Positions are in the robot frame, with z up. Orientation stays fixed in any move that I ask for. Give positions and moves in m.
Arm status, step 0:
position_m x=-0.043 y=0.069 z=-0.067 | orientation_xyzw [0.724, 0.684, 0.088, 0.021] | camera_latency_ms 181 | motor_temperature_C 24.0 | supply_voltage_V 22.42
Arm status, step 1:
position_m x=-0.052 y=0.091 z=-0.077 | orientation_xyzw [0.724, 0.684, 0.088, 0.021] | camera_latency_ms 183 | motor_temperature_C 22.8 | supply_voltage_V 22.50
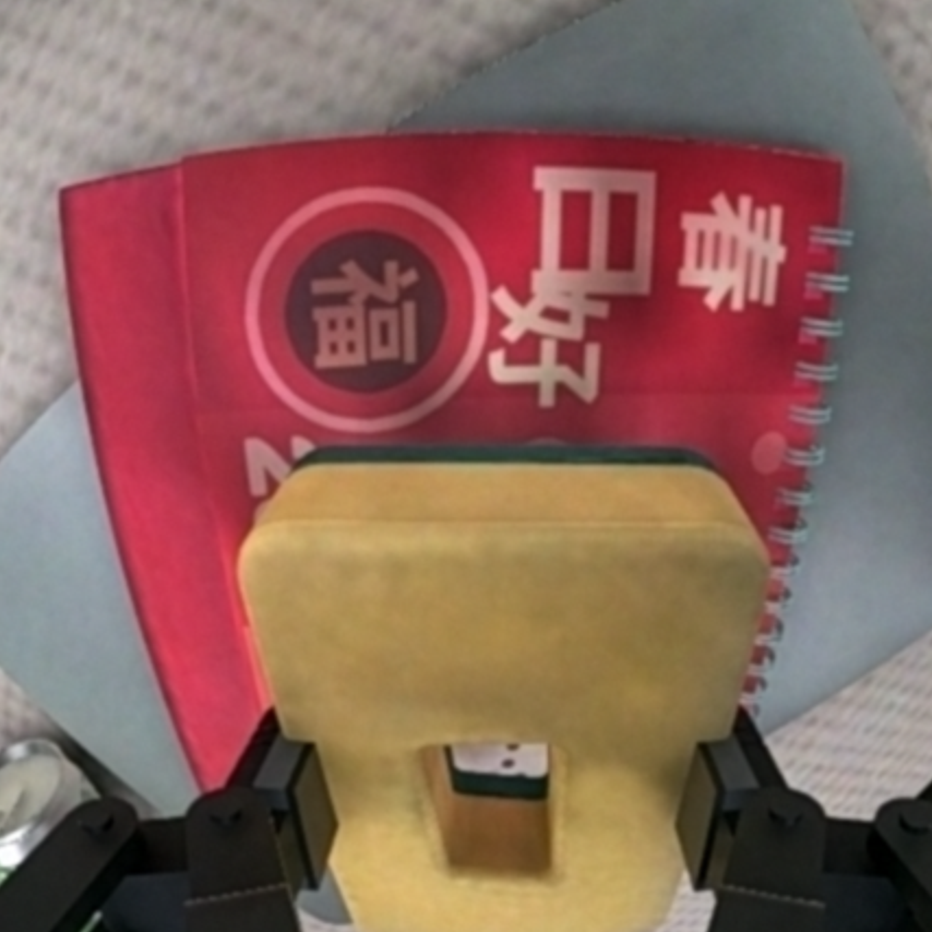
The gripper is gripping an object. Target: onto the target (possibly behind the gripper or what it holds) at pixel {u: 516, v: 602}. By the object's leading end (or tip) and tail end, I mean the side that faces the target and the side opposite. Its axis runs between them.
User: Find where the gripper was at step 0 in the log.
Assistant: x=-0.043 y=0.069 z=-0.067

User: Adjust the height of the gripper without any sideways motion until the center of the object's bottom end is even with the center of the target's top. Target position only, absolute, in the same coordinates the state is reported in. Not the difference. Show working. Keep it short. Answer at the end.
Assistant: Now at x=-0.052 y=0.091 z=-0.077
Move by x=0.000 y=0.000 z=-0.034
x: -0.052 + 0.000 = -0.052
y: 0.091 + 0.000 = 0.091
z: -0.077 - 0.034 = -0.111
Answer: x=-0.052 y=0.091 z=-0.111
